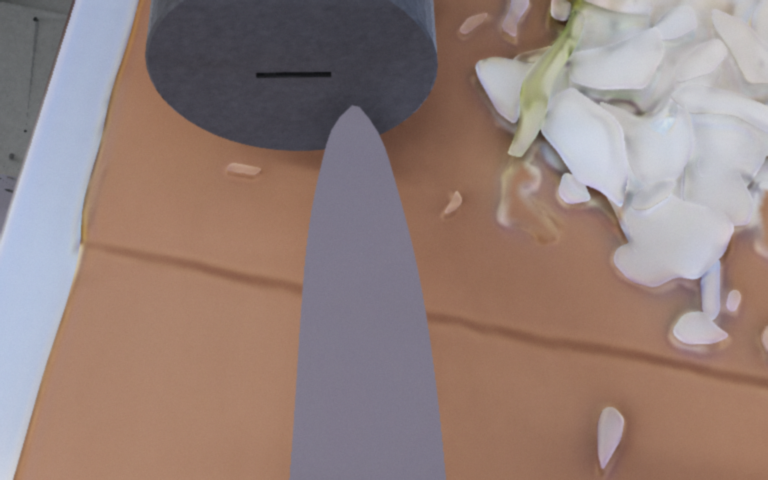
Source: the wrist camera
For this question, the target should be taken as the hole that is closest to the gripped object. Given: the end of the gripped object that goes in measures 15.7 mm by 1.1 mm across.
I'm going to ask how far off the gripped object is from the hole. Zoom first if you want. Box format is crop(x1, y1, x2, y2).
crop(200, 0, 530, 330)
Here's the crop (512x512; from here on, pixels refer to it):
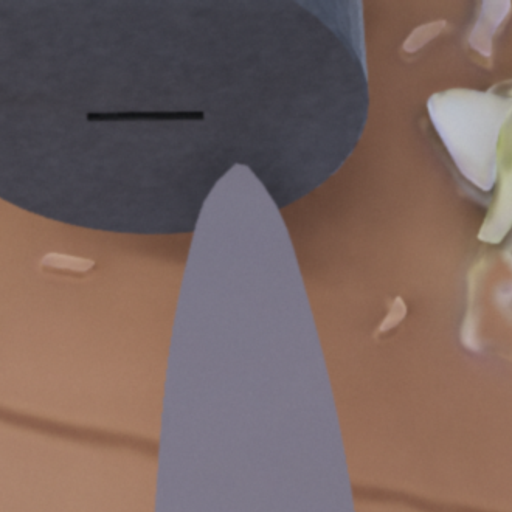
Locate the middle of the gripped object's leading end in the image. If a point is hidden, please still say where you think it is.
[239, 166]
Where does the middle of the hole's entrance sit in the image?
[145, 116]
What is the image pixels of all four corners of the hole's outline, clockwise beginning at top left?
[86, 112], [203, 111], [203, 119], [87, 120]
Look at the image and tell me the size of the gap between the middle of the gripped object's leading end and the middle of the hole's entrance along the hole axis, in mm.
6.2 mm
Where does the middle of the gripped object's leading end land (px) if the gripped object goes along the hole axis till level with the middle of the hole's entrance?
[239, 131]
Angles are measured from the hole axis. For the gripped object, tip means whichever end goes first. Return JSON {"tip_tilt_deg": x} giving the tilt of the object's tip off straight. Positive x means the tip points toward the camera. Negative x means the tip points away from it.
{"tip_tilt_deg": -21}
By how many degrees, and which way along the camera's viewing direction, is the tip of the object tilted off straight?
21° away from the camera
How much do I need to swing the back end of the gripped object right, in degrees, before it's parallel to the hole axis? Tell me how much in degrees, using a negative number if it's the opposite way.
1
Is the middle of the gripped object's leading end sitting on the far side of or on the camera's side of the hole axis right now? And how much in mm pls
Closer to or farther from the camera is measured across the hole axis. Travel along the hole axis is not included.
Far side, 3.2 mm
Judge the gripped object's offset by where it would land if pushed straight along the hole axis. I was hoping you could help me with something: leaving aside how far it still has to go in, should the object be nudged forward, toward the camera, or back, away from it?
forward
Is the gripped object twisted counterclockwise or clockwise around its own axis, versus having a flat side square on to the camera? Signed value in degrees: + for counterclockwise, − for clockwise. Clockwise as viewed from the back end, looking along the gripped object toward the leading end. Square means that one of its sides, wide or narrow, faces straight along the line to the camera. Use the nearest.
-2
